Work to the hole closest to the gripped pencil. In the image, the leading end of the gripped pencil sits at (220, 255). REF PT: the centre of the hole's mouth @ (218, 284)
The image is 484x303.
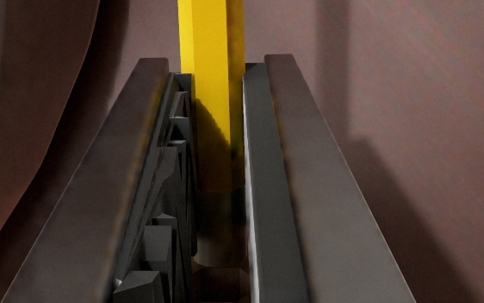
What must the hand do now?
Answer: Move the gripped pencil 4.2 mm towards the camera. Then push it straight in.
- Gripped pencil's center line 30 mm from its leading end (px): (211, 27)
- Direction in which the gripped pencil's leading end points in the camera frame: [0.03, 0.98, 0.21]
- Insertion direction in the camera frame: [0.02, 0.97, 0.22]
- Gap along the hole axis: 2.0 mm
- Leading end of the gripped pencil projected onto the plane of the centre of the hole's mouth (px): (220, 269)
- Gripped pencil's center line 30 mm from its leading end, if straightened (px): (213, 27)
